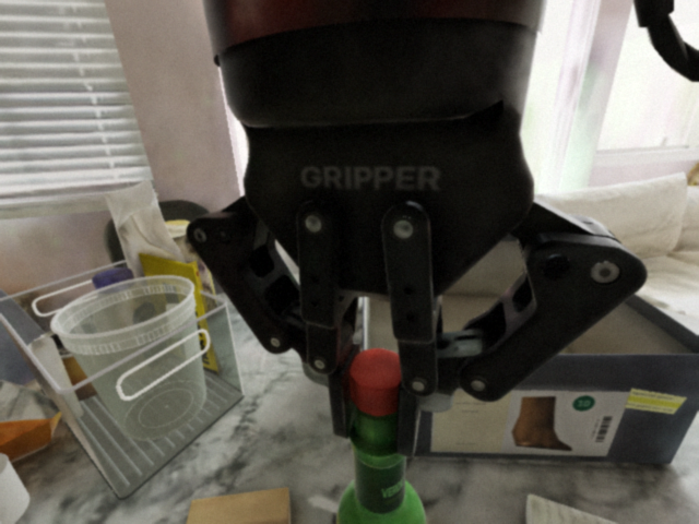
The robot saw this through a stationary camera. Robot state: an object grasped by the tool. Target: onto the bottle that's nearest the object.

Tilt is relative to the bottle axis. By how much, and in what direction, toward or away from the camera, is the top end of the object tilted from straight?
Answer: 4° toward the camera

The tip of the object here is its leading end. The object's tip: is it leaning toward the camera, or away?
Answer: away
